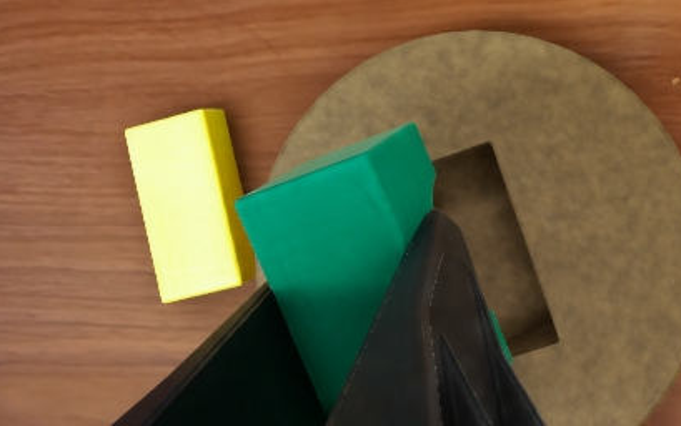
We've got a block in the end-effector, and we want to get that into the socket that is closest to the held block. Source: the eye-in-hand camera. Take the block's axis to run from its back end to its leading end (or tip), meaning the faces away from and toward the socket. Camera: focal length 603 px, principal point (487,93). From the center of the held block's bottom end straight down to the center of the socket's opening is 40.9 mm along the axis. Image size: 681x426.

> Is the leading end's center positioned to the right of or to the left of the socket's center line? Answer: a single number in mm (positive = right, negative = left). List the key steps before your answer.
Leading end at (409,260), socket at (475,257)
Gap along the axis ≈ 40.9 mm
Pushed straight in, it lands at (436,228)
Its miss has a component of 38.3 px left
Scale that way ≈ 3.33 px/mm
Offset = 38.3 / 3.33 = 11.5 mm
Answer: -11.5

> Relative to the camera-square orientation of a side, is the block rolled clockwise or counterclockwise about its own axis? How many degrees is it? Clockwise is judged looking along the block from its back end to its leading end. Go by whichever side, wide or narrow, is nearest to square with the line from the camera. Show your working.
Across its leading end, its midline runs from (359,141) to (457,375)
Square to the camera, that would run from (307,183) to (514,339)
So it's rolled about 33° clockwise
Answer: clockwise, 33°

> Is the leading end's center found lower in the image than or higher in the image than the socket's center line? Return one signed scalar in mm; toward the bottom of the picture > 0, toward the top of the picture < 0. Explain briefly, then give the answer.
Leading end at (409,260), socket at (475,257)
Gap along the axis ≈ 40.9 mm
Pushed straight in, it lands at (436,228)
Its miss has a component of 28.3 px toward the top of the picture
Scale that way ≈ 3.38 px/mm
Offset = 28.3 / 3.38 = 8.4 mm
Answer: -8.4

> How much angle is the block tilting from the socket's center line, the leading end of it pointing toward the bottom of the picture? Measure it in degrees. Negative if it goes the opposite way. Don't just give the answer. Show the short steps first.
Leading end at (409,260)
20 mm back along its center line: (378,302)
If it were straight, that would be at (389,284)
The difference has a component of 19.3 px toward the bottom of the picture
At about 5.09 px/mm, that's 19.3 / 5.09 = 3.8 mm
Its back end leans asin(3.8 / 20) = 11° that way, so its leading end points toward the top of the picture
Answer: -11

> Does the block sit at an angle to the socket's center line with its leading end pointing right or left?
right

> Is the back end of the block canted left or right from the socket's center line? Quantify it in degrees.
left, 6°

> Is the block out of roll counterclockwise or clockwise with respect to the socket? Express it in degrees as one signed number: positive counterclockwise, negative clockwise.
1

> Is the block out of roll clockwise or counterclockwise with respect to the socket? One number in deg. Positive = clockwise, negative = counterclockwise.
-1
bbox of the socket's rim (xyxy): [392, 140, 560, 374]
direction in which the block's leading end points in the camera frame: [0.18, -0.15, 0.97]
